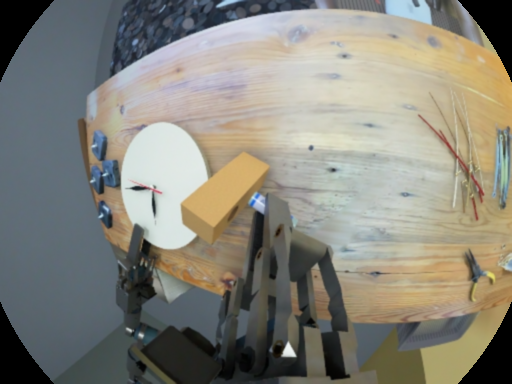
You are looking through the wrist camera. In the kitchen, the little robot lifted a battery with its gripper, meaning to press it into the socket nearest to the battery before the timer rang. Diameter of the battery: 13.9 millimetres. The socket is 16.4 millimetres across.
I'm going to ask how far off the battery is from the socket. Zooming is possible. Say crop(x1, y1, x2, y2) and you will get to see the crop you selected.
crop(190, 160, 290, 260)
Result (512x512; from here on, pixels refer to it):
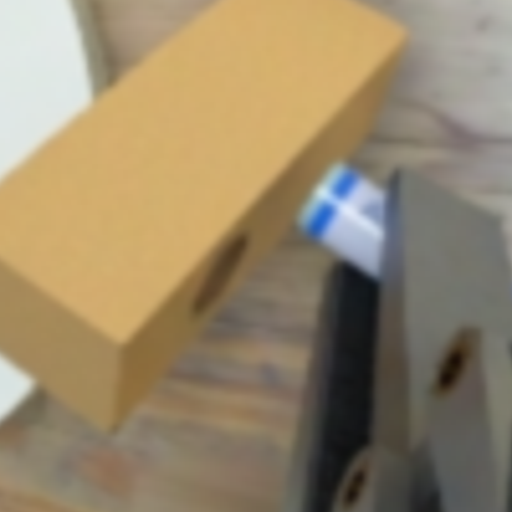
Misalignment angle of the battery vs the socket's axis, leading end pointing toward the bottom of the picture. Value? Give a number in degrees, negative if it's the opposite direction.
-2.4
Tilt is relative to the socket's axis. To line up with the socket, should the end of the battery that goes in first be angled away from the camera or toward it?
away
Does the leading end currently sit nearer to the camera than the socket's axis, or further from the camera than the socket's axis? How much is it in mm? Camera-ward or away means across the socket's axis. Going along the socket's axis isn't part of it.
Can't tell exactly from this view: somewhere between 9.0 mm nearer and 9.0 mm further. I'd look again from closer, or from another side.
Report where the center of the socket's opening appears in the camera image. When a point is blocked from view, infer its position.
(220, 275)
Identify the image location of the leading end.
(316, 192)
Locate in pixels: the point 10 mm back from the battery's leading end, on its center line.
(361, 223)
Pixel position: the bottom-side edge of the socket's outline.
(196, 313)
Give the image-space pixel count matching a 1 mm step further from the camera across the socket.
1.3
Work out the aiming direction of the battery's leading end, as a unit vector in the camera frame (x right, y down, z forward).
[-0.83, -0.55, 0.08]
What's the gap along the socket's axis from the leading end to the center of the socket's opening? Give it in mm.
6.8 mm
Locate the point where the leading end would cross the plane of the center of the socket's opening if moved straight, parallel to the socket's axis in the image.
(285, 174)
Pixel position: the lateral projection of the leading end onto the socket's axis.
(250, 294)
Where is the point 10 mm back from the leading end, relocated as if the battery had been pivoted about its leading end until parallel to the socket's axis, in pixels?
(362, 220)
